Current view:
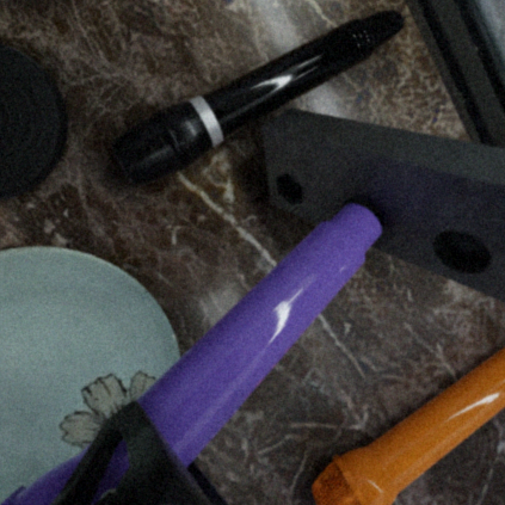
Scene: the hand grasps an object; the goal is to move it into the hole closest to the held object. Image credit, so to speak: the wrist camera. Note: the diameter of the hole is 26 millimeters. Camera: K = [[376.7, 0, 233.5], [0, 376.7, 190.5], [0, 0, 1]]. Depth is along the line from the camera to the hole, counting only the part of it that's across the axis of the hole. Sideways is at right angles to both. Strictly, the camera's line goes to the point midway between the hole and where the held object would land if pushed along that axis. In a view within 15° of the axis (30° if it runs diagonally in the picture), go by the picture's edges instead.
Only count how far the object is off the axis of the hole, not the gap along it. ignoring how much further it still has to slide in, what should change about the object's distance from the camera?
make it farther

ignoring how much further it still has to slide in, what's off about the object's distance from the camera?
it's too close

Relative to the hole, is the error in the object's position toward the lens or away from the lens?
Toward the lens

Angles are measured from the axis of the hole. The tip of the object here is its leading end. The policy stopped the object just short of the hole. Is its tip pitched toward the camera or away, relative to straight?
Its tip is pitched toward the camera.

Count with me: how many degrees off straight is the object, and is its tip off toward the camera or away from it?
12 degrees, toward the camera.

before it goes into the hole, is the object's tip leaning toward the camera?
yes
